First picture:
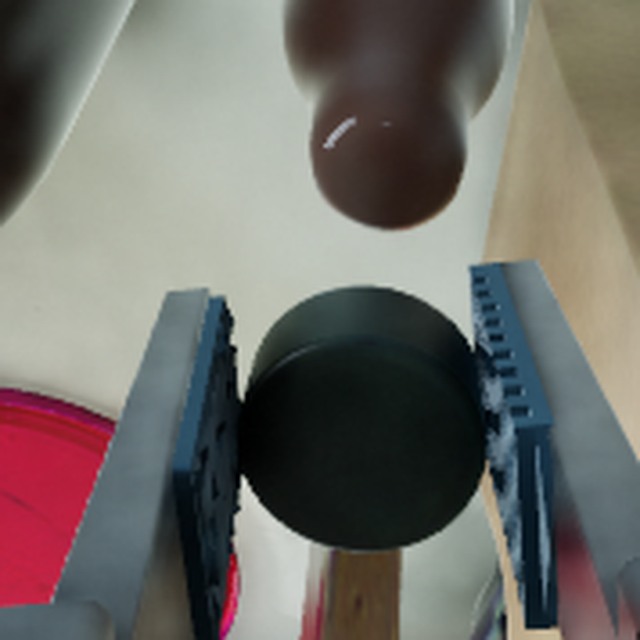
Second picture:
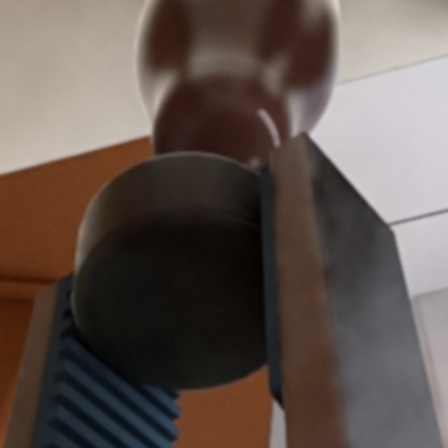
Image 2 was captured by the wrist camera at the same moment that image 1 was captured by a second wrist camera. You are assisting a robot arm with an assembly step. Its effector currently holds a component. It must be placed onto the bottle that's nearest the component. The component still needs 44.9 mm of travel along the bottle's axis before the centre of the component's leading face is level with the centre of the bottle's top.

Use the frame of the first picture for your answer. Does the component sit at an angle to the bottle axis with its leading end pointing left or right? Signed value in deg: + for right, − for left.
1.0
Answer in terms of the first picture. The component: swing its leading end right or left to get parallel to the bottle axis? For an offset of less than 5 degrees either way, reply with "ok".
ok
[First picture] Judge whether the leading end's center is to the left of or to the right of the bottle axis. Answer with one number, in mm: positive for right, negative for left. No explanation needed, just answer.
-1.2
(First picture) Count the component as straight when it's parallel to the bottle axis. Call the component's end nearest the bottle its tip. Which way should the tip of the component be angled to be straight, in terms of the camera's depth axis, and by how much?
Toward the camera, 11.4°
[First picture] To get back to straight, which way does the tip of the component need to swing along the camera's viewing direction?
Toward the camera
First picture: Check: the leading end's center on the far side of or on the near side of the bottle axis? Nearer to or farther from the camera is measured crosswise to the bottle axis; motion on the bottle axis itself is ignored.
Far side
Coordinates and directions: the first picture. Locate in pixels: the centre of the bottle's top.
x=386, y=179
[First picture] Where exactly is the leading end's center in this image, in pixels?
x=366, y=387
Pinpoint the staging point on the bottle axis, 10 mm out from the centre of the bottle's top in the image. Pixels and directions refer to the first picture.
x=384, y=213
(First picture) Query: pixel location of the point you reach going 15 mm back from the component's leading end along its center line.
x=360, y=452
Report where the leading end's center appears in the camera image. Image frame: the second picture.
x=187, y=242
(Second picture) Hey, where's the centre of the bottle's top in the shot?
x=218, y=155
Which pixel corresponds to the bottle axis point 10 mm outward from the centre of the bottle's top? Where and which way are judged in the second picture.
x=214, y=176
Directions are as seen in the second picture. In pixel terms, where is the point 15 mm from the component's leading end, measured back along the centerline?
x=189, y=308
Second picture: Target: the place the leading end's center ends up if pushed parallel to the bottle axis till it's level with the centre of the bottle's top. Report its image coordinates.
x=212, y=132
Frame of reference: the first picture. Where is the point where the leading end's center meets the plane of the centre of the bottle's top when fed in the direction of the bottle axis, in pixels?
x=378, y=200
